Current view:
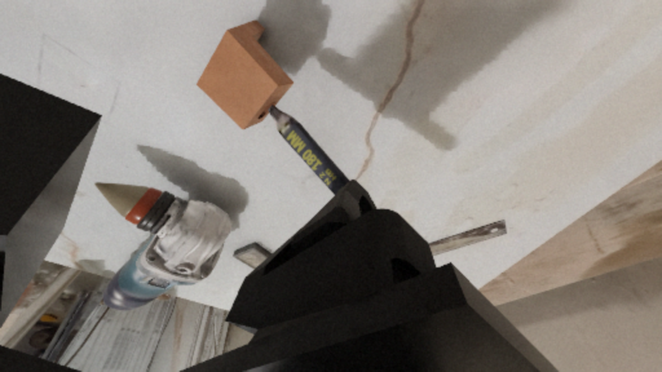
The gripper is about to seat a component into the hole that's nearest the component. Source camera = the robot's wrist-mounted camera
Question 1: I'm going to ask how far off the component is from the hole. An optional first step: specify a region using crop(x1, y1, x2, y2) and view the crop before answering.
crop(210, 50, 340, 180)
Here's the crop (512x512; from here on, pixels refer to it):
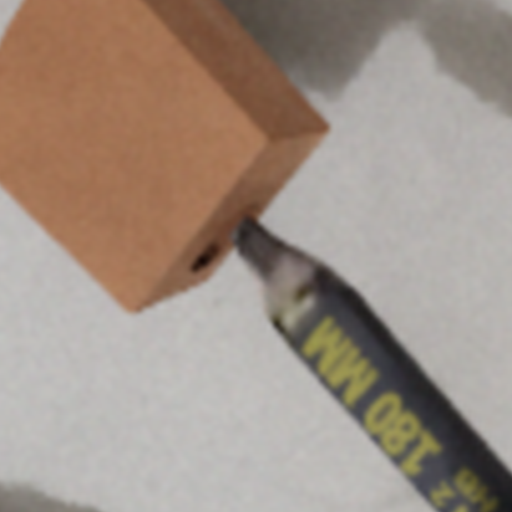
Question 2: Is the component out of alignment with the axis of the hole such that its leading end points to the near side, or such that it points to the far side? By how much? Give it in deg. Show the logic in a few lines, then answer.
If it were straight, the component would be seen about 78° from end-on
It's seen about 74° from end-on
Its tail end leans 78 - 74 = 4° to the near side, so its leading end points to the far side
Final answer: far side, 4°
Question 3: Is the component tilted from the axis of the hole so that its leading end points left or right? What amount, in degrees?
right, 2°
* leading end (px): [238, 225]
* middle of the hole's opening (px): [222, 238]
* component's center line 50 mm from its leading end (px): [460, 478]
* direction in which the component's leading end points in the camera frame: [-0.66, -0.74, -0.15]
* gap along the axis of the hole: 0.9 mm
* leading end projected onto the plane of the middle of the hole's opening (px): [234, 221]
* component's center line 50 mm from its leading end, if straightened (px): [467, 468]
